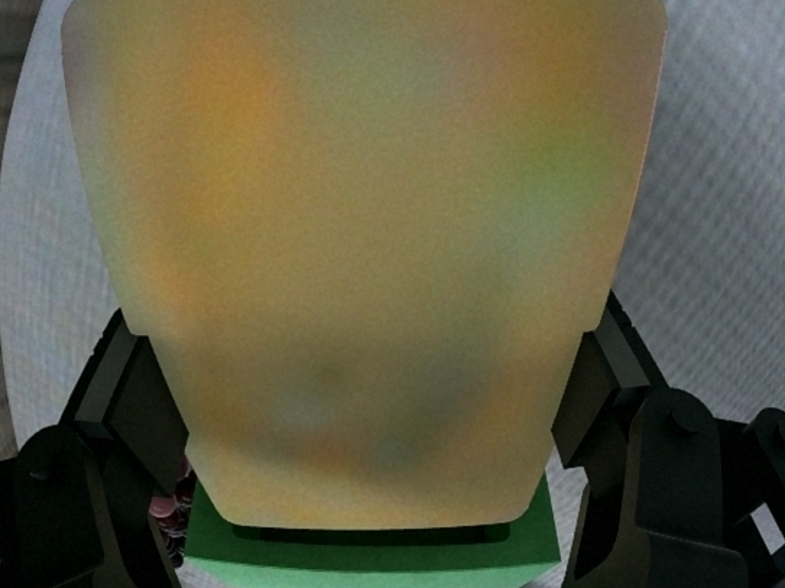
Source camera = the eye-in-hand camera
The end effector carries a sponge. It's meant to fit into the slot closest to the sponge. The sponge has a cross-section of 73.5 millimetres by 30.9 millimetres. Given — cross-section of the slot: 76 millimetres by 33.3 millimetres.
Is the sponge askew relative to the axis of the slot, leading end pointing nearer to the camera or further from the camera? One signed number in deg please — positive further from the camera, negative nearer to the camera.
-11

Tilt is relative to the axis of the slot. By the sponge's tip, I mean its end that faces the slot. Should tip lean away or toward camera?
away

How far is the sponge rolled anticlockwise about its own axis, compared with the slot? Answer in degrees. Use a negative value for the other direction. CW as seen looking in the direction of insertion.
1

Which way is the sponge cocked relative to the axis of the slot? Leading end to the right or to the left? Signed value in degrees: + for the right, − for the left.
1

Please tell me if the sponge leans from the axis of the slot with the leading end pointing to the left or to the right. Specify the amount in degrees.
Right, 1 deg

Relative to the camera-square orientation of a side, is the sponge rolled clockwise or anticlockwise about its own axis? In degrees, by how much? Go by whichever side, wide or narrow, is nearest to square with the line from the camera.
Clockwise, 4 deg

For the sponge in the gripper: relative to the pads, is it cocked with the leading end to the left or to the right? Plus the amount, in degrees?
0 deg

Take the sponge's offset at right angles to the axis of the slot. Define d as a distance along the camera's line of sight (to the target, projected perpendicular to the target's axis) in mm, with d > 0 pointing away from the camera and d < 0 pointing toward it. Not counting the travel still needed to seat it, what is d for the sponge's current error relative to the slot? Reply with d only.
-1.7
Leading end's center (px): (371, 479)
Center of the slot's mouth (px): (370, 488)
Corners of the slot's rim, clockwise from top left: (247, 431), (497, 436), (511, 541), (230, 537)
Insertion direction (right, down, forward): [-0.08, 0.66, 0.75]
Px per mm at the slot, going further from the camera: 3.3
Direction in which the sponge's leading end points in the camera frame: [-0.04, 0.79, 0.61]
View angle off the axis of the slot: 21 deg
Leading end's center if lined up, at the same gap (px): (370, 473)
